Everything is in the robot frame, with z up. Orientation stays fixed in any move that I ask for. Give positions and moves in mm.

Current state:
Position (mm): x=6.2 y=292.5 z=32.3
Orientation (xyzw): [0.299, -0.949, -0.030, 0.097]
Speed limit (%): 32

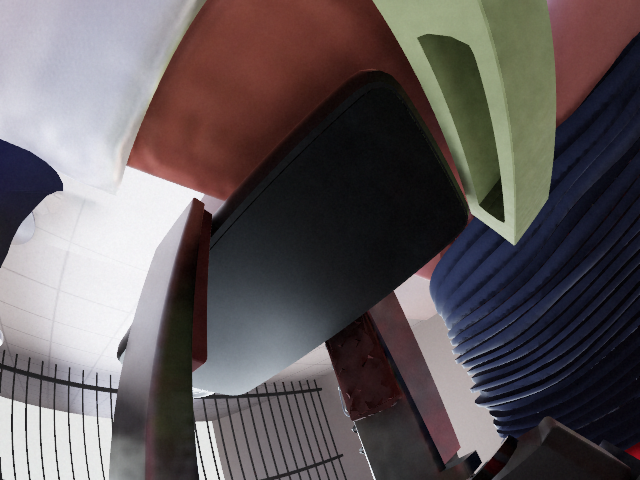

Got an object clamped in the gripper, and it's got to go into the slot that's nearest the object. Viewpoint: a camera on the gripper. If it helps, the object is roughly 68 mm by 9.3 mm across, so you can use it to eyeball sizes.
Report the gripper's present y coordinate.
292.5
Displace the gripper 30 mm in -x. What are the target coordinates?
x=-23.8 y=292.5 z=32.3
